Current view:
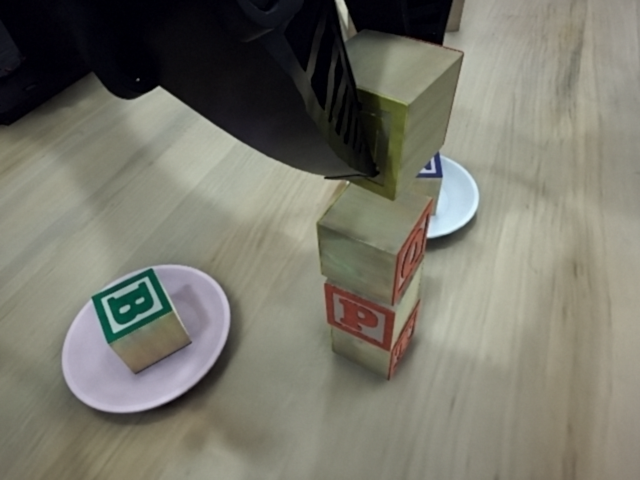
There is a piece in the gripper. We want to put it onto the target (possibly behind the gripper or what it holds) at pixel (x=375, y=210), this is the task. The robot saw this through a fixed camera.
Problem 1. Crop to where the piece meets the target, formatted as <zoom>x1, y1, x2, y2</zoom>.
<zoom>190, 0, 530, 340</zoom>
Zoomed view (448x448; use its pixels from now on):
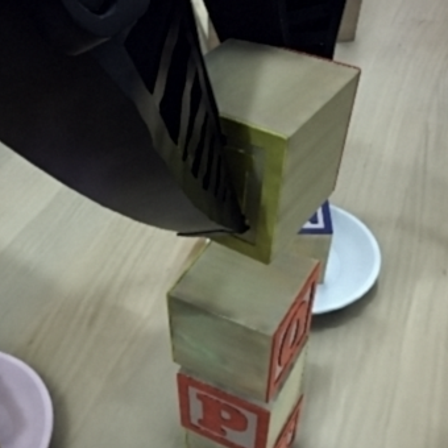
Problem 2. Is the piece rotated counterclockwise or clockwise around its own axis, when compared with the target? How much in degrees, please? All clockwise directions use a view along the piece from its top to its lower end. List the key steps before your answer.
Across its lower end, its midline runs from (193, 182) to (303, 227)
Matched to the target, that would run from (190, 185) to (306, 223)
So it's rolled about 5° clockwise
=> 5° clockwise
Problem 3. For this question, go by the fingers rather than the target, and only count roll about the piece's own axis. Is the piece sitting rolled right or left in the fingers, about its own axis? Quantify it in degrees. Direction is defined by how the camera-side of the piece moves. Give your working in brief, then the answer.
Across its lower end, its midline runs from (193, 182) to (303, 227)
Square in the fingers, that would run from (189, 186) to (307, 222)
So it's rolled about 7° left
=> 7° left
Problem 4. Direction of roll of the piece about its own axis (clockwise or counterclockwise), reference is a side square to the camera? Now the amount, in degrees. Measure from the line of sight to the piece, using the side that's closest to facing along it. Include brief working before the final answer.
Across its lower end, its midline runs from (193, 182) to (303, 227)
Square to the camera, that would run from (182, 199) to (311, 208)
So it's rolled about 28° clockwise
=> 28° clockwise
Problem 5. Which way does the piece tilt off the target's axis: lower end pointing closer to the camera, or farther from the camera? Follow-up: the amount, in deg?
0°
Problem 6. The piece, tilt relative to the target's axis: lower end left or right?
left
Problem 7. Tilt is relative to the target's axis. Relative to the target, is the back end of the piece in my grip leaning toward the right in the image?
Yes
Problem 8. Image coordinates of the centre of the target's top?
(244, 277)
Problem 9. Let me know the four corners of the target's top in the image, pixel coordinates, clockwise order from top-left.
(219, 226), (322, 261), (276, 337), (164, 293)
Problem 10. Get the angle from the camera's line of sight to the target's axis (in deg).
45
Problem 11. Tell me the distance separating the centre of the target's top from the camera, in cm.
14.7 cm
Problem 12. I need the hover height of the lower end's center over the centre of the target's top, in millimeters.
22.9
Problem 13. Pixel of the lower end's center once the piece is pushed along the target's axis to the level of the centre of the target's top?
(242, 276)
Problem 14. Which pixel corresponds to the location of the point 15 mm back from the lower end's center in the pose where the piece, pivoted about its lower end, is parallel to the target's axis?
(248, 145)
